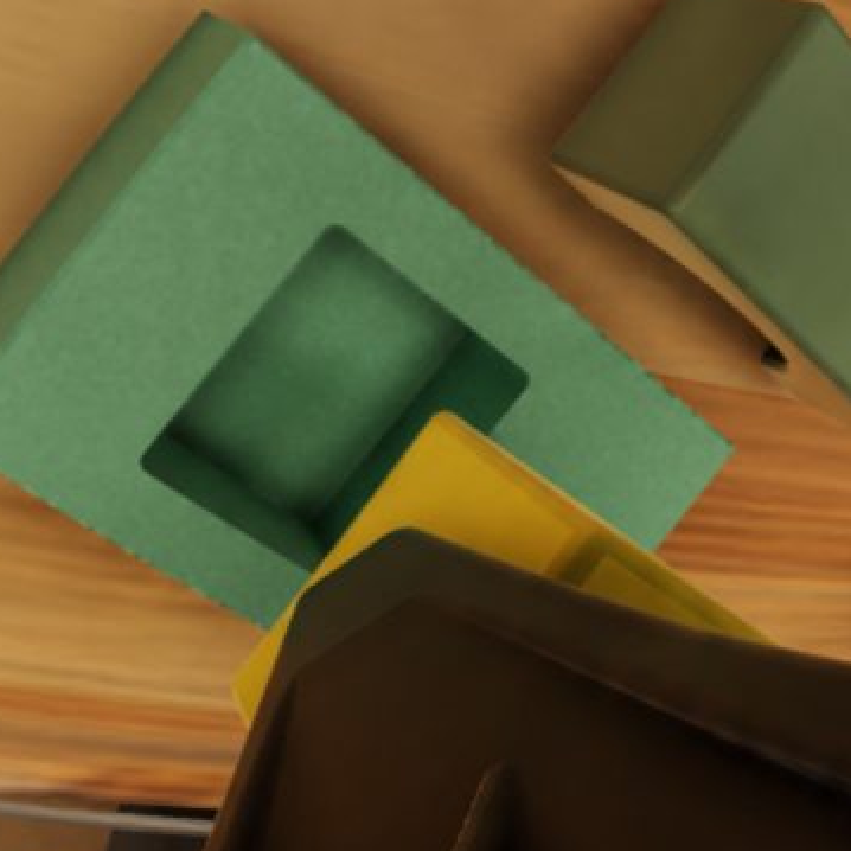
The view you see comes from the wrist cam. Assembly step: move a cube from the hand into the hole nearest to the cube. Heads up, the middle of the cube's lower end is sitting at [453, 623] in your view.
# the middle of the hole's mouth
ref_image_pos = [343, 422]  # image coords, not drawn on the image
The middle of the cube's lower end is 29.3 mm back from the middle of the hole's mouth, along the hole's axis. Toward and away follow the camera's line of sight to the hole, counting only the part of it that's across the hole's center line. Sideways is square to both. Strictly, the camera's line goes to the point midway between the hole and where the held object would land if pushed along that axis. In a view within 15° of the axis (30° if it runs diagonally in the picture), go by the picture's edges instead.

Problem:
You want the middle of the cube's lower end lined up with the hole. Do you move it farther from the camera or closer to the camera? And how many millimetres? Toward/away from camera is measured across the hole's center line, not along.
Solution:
6.0 mm closer
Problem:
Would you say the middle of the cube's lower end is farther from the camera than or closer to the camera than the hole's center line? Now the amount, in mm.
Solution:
6.0 mm farther
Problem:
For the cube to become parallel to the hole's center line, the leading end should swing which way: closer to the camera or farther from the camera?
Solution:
closer
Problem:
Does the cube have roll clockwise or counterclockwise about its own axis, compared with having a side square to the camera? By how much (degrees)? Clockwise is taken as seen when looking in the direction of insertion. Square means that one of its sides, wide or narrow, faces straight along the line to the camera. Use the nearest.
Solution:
15° counterclockwise
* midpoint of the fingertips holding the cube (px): [499, 650]
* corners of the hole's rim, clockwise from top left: [332, 218], [534, 378], [353, 598], [134, 465]
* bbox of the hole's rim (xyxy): [134, 218, 534, 598]
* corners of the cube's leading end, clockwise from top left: [435, 400], [661, 559], [469, 809], [221, 682]
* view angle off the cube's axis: 33°
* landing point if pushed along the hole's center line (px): [346, 479]
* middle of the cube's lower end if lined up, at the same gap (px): [451, 558]
